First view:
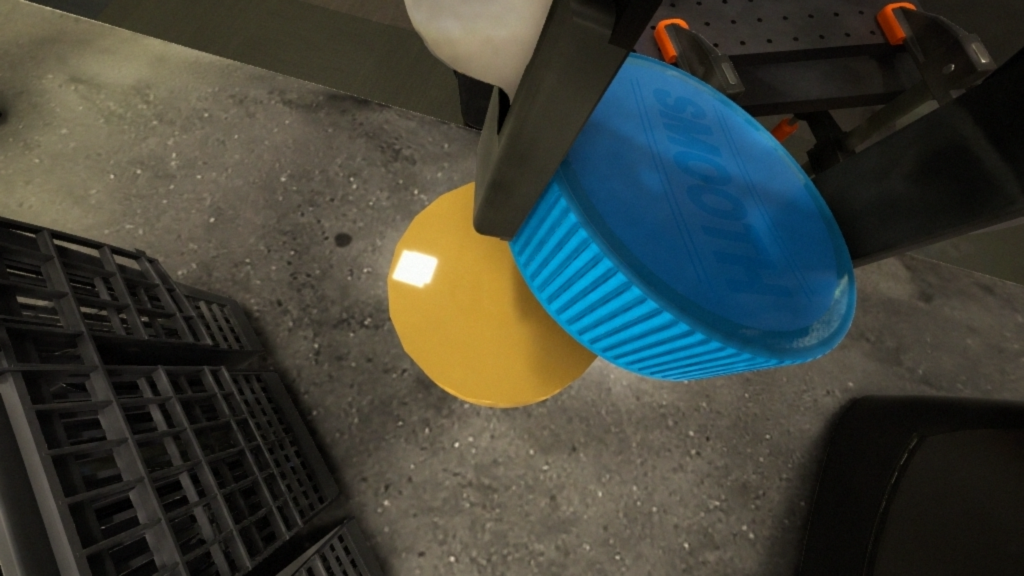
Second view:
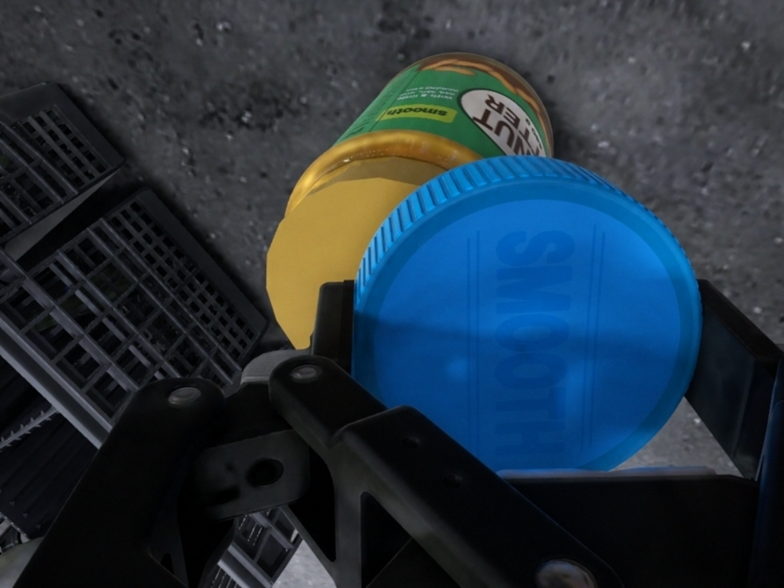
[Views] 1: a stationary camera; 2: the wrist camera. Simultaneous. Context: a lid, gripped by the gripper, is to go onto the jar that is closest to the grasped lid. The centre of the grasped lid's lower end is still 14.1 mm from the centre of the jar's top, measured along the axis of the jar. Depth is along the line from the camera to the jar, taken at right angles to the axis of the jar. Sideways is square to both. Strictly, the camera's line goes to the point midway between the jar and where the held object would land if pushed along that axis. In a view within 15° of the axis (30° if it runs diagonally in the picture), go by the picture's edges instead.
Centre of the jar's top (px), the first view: (505,279)
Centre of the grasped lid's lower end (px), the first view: (638,233)
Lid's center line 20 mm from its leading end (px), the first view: (708,174)
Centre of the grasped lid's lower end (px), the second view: (508,311)
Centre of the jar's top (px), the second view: (385,298)
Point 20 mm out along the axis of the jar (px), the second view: (364,340)
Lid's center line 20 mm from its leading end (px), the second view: (526,349)
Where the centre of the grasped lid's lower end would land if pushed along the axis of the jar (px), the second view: (514,281)
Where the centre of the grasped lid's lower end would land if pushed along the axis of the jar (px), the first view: (616,253)
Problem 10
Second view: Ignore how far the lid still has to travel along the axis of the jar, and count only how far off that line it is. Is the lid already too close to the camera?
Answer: Yes
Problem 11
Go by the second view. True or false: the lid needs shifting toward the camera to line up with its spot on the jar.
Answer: False
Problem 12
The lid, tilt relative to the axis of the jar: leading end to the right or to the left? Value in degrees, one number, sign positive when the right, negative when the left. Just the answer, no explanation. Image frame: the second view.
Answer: -12
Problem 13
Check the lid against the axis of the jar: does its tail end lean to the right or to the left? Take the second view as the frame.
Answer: Right
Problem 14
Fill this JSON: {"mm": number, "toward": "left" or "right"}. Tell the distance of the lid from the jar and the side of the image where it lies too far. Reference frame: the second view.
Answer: {"mm": 29.3, "toward": "right"}
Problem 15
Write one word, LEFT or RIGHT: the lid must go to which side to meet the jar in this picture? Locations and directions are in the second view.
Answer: LEFT
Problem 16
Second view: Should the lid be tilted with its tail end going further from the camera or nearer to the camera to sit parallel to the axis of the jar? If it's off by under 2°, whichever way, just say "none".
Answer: Further
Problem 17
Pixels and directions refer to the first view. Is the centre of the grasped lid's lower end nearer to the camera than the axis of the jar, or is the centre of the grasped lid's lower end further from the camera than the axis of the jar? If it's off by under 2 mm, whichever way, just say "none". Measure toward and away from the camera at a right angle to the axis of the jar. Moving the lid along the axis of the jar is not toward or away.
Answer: Further
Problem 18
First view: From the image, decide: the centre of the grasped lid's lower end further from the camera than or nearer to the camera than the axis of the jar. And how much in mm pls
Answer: Further, 24.6 mm
